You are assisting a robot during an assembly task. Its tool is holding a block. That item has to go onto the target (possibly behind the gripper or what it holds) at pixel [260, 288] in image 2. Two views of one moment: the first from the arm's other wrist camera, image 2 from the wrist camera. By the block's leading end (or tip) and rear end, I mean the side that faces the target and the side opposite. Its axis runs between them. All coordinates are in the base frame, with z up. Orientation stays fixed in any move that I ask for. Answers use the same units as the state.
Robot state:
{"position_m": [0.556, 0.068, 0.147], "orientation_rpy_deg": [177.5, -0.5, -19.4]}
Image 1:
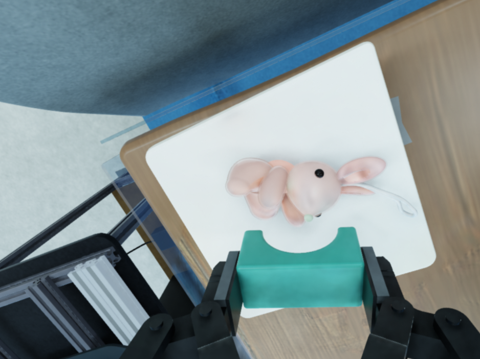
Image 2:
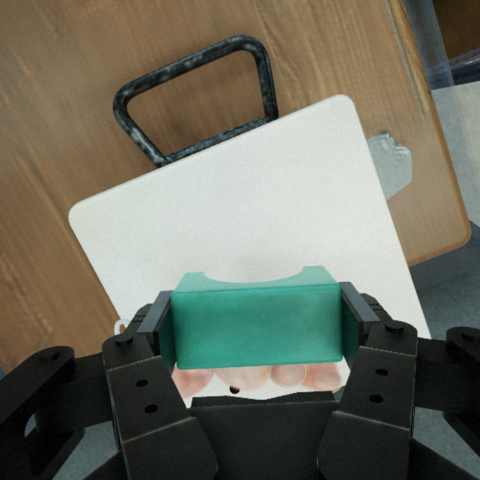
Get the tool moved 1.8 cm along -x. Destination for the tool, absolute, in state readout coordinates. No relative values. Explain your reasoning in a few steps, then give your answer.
Now at [0.556, 0.068, 0.147]
Move by [-0.018, 0.000, 0.000]
x: 0.556 - 0.018 = 0.538
y: 0.068 + 0.000 = 0.068
z: 0.147 + 0.000 = 0.147
Final answer: [0.538, 0.068, 0.147]
